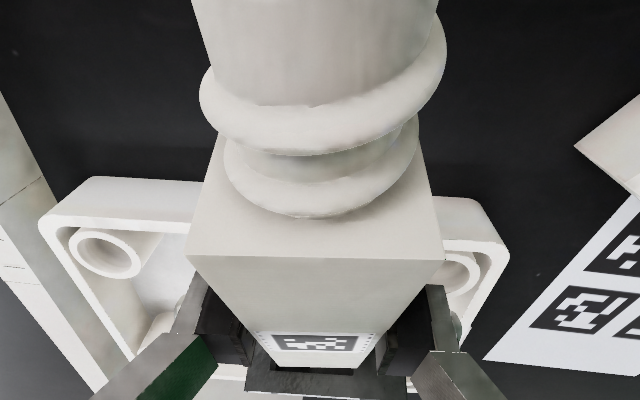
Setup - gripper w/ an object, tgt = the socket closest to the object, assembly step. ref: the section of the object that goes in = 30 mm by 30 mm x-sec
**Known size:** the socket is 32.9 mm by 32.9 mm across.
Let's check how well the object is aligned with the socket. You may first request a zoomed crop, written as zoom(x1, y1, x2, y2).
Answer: zoom(170, 150, 410, 390)
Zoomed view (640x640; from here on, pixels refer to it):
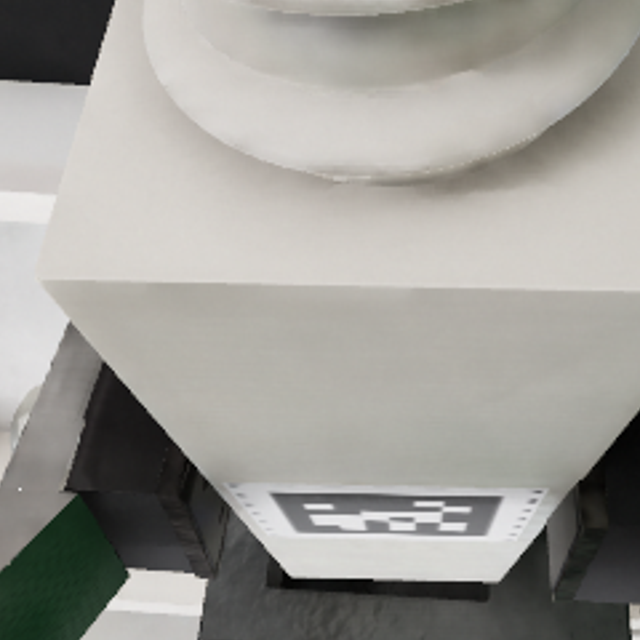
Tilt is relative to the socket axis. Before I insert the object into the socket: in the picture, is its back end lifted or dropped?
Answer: Lifted
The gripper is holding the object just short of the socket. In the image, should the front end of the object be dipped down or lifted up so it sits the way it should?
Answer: up
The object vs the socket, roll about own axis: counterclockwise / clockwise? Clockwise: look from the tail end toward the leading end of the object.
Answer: Counterclockwise
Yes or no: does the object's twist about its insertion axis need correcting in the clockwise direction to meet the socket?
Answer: Yes
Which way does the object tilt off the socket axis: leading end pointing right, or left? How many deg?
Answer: 0.2° right
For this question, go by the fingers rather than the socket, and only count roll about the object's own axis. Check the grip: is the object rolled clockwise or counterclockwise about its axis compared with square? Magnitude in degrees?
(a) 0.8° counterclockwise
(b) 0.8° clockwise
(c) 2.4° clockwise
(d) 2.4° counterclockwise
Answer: d
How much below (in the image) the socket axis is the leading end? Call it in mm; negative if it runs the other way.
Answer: 0
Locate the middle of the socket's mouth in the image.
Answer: (384, 474)
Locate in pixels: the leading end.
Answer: (397, 468)
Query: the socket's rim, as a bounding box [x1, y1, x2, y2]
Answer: [264, 363, 489, 602]
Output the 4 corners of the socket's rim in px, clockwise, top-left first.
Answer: (293, 363), (489, 375), (489, 602), (264, 587)
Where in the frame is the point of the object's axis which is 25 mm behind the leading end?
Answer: (396, 422)
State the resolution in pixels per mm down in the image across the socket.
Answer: 6.8
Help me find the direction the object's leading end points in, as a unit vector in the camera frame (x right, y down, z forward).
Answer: [0.00, 0.57, 0.82]
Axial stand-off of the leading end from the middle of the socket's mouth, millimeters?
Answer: Hard to tell from nearly end-on: roughly 0 to 13 mm. A look from the side would settle it.
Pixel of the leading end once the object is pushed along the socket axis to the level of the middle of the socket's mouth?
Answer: (397, 473)
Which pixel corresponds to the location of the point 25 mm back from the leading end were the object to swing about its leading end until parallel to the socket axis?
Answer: (397, 434)
